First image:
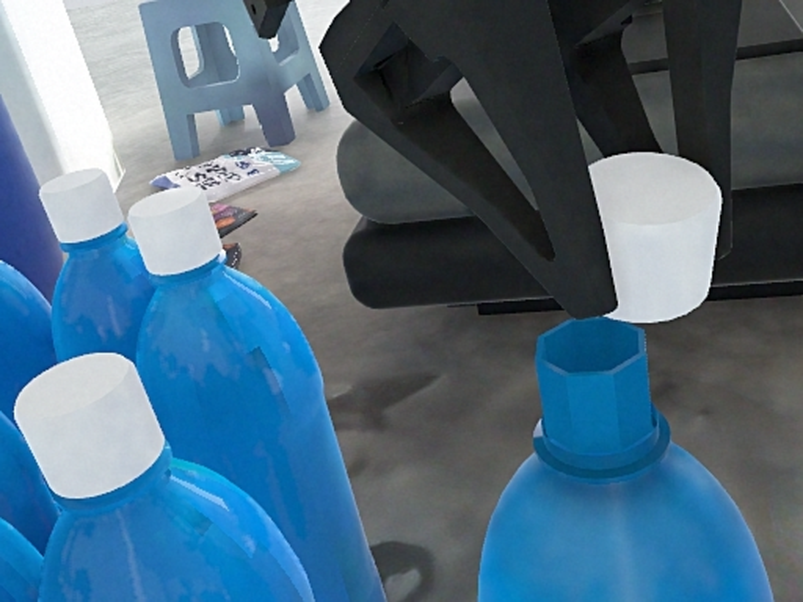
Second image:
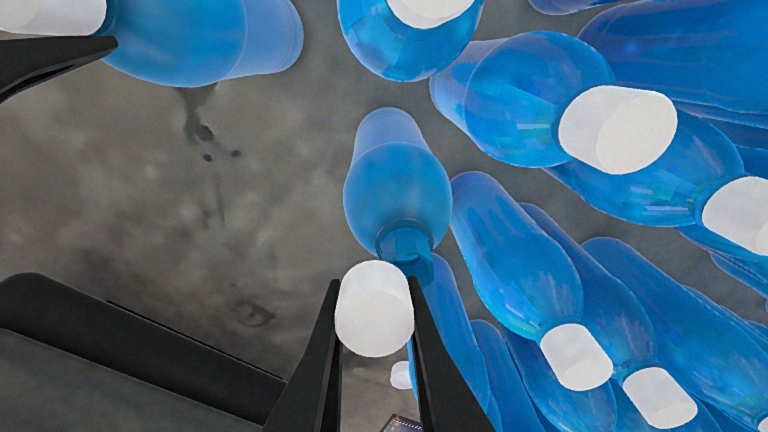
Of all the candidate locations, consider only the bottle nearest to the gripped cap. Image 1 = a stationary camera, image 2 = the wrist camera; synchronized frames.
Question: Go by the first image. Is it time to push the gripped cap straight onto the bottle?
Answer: Not yet. Swing the gripped cap's back end 6 degrees left and 10 degrees to the far side, pivoting on its leading end. Move the gripped cap 11.7 mm left and 11.2 mm to the near side. Then push it straight on.
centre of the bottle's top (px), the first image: (589, 345)
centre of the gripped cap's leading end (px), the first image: (637, 278)
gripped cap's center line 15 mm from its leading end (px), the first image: (641, 222)
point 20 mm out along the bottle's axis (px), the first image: (580, 265)
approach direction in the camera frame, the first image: [0.20, 0.86, 0.46]
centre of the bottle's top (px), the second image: (408, 274)
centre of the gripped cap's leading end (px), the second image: (374, 292)
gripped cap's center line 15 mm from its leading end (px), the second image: (374, 311)
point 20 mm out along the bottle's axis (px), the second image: (413, 304)
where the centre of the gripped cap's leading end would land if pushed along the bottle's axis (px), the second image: (374, 278)
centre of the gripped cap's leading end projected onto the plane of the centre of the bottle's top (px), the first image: (640, 314)
